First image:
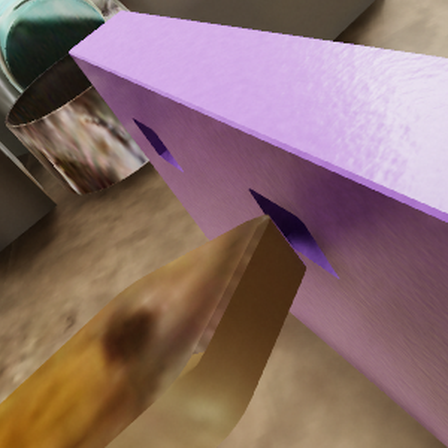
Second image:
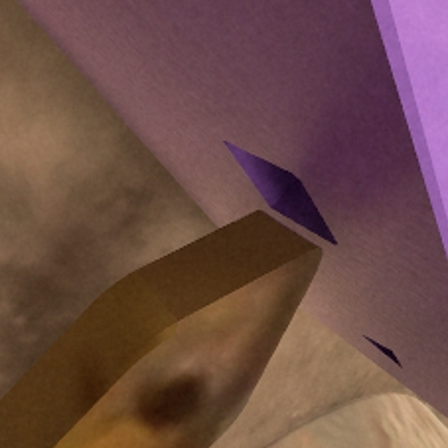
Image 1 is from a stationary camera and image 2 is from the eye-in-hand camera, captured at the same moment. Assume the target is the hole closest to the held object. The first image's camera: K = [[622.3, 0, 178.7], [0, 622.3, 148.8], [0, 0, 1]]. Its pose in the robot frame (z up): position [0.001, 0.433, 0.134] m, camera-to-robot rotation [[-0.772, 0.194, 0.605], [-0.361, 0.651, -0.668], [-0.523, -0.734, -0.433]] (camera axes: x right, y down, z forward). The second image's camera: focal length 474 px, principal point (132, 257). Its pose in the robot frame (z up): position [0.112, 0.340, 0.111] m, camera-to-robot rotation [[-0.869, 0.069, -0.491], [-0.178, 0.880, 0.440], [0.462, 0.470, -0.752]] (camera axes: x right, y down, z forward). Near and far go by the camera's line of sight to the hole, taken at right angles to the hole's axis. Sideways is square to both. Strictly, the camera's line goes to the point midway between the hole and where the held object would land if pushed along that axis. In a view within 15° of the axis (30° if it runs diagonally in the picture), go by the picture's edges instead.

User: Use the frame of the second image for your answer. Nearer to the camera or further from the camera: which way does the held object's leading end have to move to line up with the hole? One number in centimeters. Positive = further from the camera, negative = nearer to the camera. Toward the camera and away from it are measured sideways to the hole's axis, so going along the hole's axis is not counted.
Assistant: -0.2
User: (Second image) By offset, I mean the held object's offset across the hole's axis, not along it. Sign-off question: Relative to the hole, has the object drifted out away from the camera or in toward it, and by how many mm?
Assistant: Out away from the camera, 2 mm
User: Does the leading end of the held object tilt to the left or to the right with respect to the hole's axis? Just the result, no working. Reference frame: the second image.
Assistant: right
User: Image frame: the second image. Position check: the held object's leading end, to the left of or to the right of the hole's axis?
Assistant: right
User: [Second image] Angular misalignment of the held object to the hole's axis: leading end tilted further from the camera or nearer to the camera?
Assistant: nearer
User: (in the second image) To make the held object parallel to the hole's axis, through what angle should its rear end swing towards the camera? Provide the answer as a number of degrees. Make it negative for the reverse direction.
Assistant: 2
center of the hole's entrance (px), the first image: (291, 230)
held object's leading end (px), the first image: (286, 238)
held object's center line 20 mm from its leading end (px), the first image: (202, 319)
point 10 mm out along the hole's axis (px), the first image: (250, 267)
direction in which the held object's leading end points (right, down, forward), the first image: [0.73, -0.66, 0.15]
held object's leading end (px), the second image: (293, 229)
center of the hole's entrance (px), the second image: (281, 194)
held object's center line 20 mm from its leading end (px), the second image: (201, 324)
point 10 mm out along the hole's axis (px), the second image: (236, 244)
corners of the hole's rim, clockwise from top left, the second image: (222, 139), (297, 175), (340, 248), (270, 207)
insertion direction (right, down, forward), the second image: [0.67, -0.74, -0.05]
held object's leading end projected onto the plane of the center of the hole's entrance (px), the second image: (305, 217)
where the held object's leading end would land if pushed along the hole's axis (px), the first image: (297, 228)
